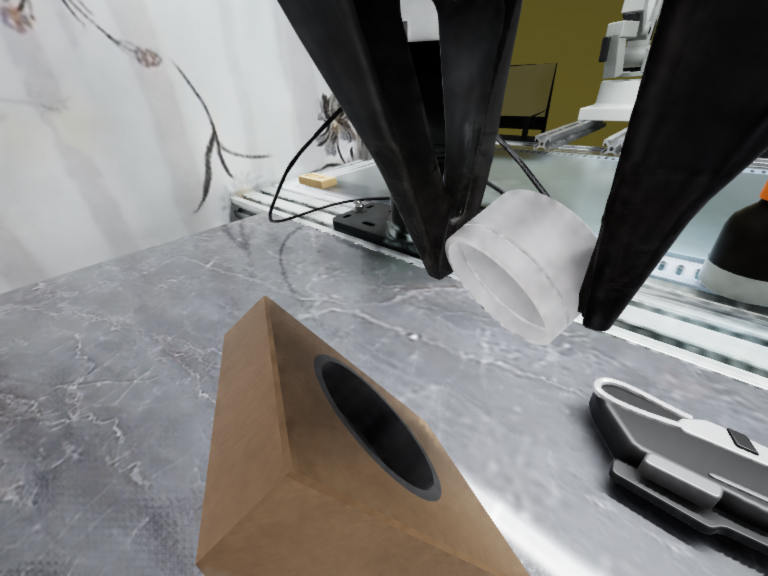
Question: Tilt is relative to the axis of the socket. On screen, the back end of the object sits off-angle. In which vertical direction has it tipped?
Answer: Down
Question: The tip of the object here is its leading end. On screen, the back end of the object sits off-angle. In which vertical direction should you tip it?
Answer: Up
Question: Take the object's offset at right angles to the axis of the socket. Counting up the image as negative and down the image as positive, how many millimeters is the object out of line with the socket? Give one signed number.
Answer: -2 mm
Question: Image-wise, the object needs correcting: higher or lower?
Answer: Lower
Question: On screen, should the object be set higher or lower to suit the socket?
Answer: lower
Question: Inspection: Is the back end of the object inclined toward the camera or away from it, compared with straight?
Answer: The back end is inclined 5° away from the camera.
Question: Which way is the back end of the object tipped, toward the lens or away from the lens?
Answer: Away from the lens
